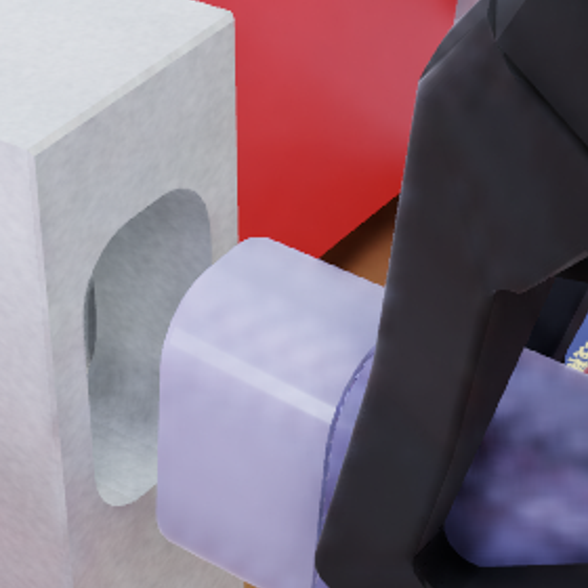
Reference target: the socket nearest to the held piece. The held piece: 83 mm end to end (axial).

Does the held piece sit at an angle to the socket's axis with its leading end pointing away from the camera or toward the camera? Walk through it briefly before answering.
If it were straight, the held piece would be seen about 61° from end-on
It's seen about 65° from end-on
Its back end leans 65 - 61 = 4° away from the camera, so its leading end points toward the camera
So: toward
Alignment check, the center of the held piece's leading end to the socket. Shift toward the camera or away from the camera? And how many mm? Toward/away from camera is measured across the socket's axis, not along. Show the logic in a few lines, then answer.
Leading end at (212, 391), socket at (152, 351)
Gap along the axis ≈ 10.5 mm
Pushed straight in, it lands at (134, 358)
Its miss has a component of 14.3 px toward the camera
Scale that way ≈ 4.65 px/mm
Offset = 14.3 / 4.65 = 3.1 mm
So: away, 3.1 mm
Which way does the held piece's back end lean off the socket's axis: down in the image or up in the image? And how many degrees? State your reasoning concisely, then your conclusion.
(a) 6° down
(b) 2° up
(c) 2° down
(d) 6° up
Leading end at (212, 391)
30 mm back along its center line: (458, 508)
If it were straight, that would be at (457, 495)
The difference has a component of 11.9 px down in the image
At about 10.07 px/mm, that's 11.9 / 10.07 = 1.2 mm
Its back end leans asin(1.2 / 30) = 2° that way, so its leading end points up in the image
So: c
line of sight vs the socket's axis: 59°
